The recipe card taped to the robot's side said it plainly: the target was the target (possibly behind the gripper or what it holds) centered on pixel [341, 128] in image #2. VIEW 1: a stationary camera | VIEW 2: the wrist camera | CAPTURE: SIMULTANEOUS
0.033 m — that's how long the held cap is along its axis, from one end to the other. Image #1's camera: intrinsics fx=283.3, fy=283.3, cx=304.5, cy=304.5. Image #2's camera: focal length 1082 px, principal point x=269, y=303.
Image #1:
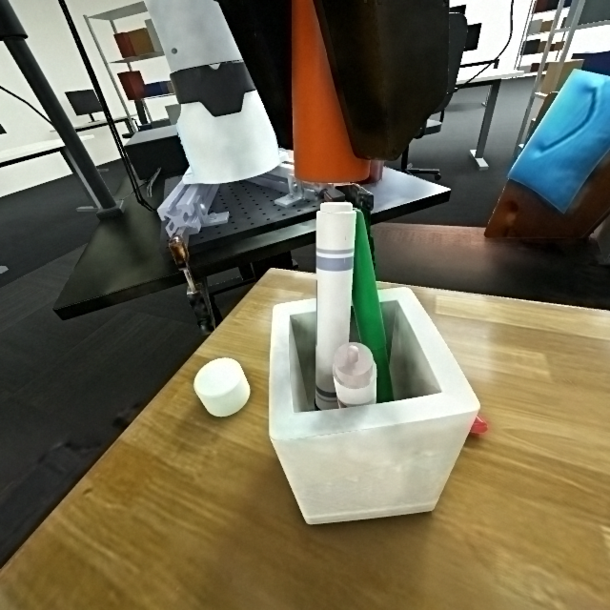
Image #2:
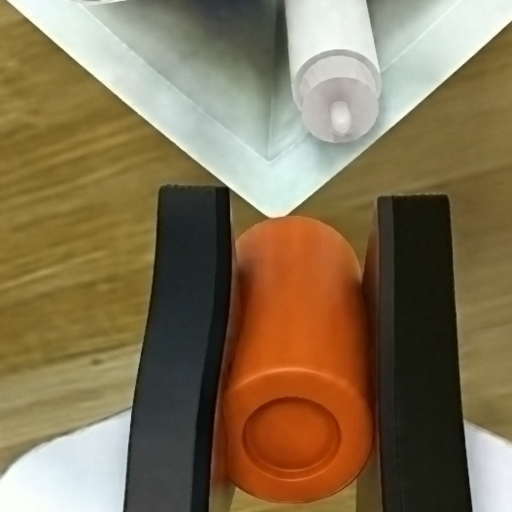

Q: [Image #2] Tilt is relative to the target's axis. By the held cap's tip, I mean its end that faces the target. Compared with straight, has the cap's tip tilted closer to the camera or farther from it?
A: Farther from the camera.
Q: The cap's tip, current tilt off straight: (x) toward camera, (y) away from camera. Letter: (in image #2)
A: y
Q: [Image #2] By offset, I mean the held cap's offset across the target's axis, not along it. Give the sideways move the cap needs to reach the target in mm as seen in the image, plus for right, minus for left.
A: +6.9 mm
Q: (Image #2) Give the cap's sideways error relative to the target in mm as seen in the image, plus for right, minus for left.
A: -6.9 mm
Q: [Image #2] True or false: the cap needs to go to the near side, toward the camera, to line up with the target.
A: False
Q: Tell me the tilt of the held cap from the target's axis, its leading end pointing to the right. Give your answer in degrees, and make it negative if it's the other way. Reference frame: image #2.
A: -1
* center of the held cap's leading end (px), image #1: x=331, y=176
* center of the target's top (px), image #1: x=352, y=347
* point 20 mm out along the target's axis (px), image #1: x=350, y=294
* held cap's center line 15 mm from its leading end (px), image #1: x=334, y=88
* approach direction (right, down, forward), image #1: [0.13, 0.77, 0.63]
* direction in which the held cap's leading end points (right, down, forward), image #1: [0.01, 0.84, 0.55]
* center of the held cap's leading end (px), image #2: x=291, y=279
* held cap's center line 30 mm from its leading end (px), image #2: x=291, y=421
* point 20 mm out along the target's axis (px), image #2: x=345, y=194
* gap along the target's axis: 46.5 mm
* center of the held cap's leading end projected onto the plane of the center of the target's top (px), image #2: x=295, y=103
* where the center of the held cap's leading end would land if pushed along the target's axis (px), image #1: x=341, y=330
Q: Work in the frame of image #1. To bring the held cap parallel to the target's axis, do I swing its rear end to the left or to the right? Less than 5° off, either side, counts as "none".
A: left
